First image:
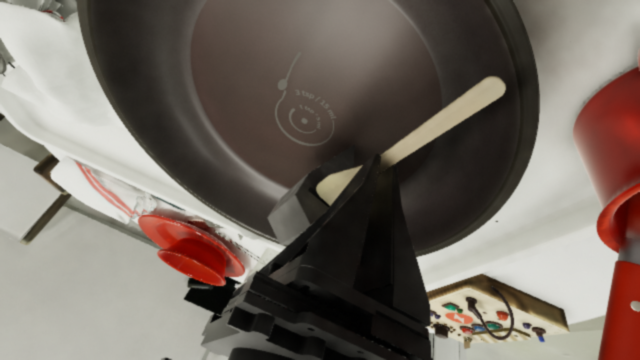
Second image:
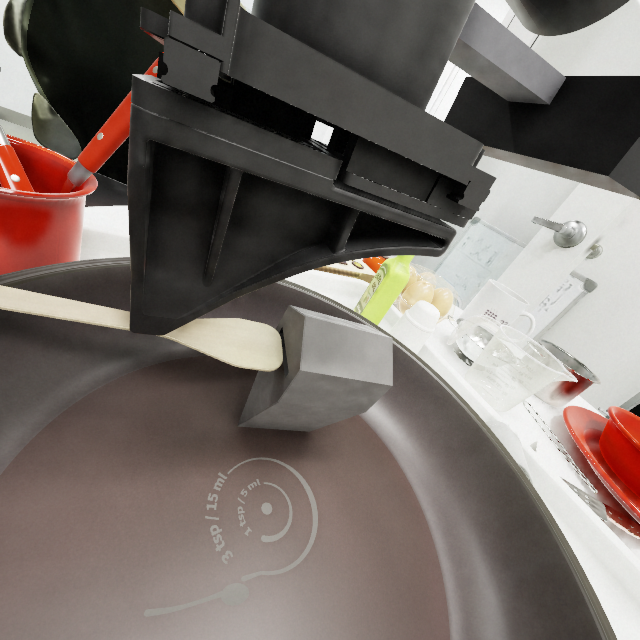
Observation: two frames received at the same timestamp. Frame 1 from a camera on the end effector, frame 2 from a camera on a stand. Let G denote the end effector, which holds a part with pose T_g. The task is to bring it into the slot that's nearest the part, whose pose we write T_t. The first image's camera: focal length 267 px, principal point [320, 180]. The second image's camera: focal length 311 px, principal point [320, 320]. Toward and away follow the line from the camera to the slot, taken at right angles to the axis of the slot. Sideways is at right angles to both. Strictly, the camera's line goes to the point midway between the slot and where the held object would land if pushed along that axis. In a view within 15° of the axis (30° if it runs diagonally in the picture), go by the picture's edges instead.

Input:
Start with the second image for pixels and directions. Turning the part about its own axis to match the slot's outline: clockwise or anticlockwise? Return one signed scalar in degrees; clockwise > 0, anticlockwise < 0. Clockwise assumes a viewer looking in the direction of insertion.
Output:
-4.5
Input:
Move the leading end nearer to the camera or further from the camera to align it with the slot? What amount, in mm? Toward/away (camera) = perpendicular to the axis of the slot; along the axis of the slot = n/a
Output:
Nearer, 0.6 mm
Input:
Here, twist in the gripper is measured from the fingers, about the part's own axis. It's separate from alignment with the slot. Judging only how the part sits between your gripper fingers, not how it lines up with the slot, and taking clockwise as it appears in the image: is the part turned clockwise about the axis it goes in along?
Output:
Yes
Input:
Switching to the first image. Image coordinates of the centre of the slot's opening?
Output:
[324, 201]
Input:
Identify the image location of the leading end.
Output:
[326, 201]
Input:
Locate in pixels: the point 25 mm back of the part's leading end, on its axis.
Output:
[345, 187]
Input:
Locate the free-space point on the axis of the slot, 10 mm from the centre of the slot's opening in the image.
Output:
[332, 196]
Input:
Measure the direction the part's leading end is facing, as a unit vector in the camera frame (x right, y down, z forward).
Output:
[-0.52, 0.43, 0.74]
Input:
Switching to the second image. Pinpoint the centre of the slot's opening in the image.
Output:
[283, 350]
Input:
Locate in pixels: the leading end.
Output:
[281, 349]
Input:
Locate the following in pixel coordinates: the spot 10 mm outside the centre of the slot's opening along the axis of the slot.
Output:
[264, 347]
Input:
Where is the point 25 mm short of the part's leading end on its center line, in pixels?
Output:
[231, 340]
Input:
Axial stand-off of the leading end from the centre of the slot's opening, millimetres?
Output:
0.9 mm
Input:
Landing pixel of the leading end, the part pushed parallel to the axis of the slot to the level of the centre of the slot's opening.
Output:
[283, 349]
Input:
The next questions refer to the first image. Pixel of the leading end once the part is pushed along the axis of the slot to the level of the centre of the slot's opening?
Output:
[325, 201]
